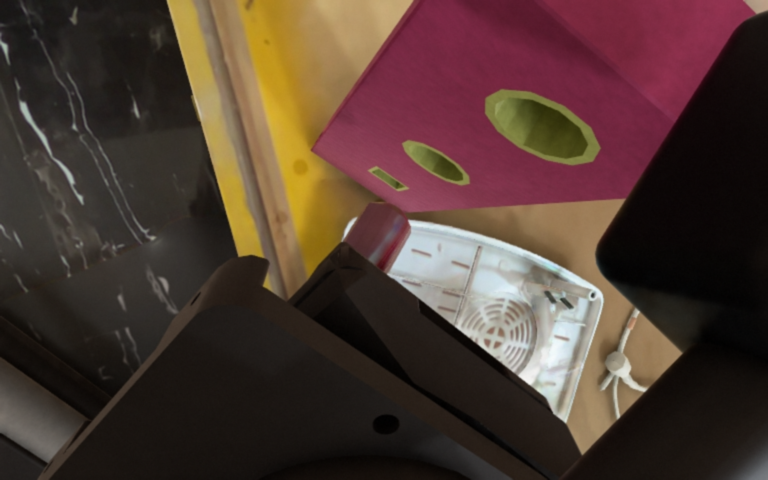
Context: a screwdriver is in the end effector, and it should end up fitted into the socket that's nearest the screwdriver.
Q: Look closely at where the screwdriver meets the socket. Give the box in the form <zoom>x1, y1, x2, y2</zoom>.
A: <zoom>320, 70, 520, 270</zoom>
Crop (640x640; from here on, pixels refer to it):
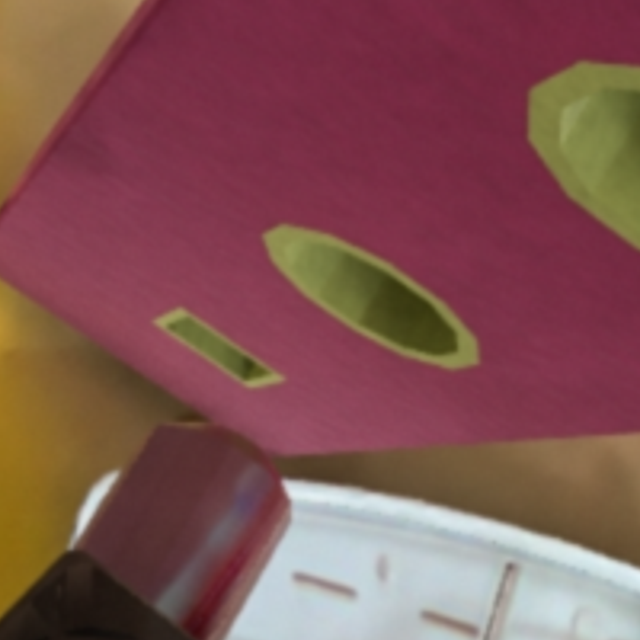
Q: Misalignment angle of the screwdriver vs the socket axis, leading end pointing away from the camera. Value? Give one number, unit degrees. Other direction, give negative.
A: +15.7
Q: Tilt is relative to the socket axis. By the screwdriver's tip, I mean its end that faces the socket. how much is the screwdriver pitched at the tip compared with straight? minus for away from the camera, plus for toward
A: -15.7°
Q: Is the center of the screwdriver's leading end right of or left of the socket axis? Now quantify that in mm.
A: Left, 5 mm
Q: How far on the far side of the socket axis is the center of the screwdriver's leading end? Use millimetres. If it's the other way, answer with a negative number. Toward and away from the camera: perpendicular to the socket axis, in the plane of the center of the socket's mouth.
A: -5
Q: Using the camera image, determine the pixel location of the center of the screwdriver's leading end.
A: (232, 453)
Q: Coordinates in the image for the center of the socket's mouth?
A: (370, 299)
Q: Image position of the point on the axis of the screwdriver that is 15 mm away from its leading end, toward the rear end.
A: (173, 551)
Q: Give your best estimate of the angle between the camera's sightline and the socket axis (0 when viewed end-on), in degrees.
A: 73.1 deg
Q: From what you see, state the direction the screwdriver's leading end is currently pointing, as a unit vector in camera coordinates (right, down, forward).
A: [0.47, -0.80, 0.37]
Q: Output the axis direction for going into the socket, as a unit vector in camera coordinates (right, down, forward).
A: [0.52, -0.85, 0.10]
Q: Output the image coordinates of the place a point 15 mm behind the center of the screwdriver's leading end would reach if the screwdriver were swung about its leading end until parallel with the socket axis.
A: (168, 557)
